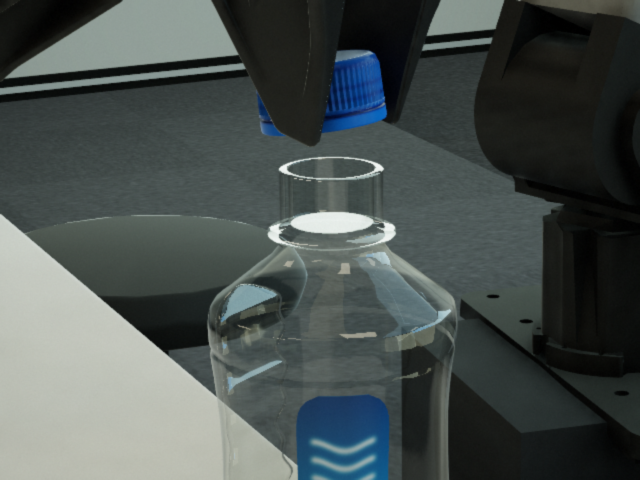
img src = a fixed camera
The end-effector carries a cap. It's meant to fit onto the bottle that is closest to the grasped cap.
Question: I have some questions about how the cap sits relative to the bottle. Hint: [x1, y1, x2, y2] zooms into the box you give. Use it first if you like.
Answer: [190, 30, 410, 250]
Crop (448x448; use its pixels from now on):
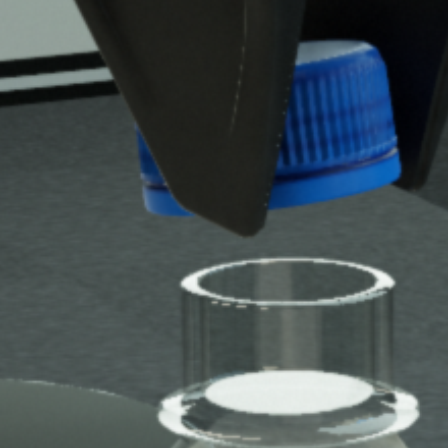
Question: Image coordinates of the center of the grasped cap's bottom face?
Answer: [273, 191]
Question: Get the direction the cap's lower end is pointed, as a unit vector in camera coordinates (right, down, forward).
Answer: [0.13, 0.97, 0.19]
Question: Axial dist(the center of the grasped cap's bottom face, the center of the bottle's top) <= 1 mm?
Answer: No
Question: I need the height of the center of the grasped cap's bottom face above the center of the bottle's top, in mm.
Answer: 11 mm
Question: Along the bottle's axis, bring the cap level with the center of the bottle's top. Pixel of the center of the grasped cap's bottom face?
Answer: [274, 278]
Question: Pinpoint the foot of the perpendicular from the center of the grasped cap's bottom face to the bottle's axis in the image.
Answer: [286, 193]
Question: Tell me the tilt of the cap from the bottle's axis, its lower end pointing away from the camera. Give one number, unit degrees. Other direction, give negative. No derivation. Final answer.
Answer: -4
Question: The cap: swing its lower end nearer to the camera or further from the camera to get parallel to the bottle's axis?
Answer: Further
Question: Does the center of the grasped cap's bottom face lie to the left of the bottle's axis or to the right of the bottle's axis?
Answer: Left
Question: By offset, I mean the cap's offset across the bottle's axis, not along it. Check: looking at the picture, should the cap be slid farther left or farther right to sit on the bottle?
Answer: Farther right
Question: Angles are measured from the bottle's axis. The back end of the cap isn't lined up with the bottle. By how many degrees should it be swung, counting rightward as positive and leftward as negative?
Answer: +7°
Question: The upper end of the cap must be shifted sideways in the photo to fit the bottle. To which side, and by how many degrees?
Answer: Right, 7°
